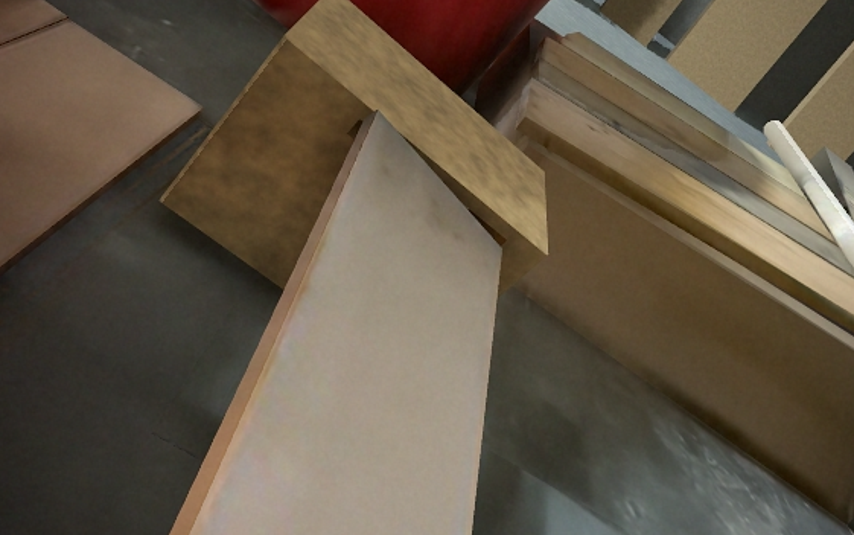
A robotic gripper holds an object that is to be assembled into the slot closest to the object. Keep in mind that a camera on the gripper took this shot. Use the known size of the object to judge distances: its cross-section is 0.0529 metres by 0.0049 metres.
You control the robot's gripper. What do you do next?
Swing the object's tail end 3 degrees to the near side, pivoting on its leading end. Twist it 9 degrees counterclockwise, as seen from its tail end. Shift the object 1.7 mm left and 2.6 mm to the far side. Then slide it straight in.
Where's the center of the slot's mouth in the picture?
[429, 188]
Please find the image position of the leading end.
[436, 185]
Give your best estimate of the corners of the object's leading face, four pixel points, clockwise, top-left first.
[364, 119], [377, 108], [503, 247], [489, 255]
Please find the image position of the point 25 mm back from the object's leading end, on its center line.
[424, 236]
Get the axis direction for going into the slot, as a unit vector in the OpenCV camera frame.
[0.08, -0.51, 0.85]
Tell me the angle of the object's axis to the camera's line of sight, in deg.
30
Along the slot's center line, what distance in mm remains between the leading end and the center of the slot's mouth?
2.5 mm
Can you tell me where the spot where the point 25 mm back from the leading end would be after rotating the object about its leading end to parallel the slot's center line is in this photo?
[426, 231]
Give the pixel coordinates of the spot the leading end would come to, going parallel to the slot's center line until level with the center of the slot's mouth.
[437, 181]
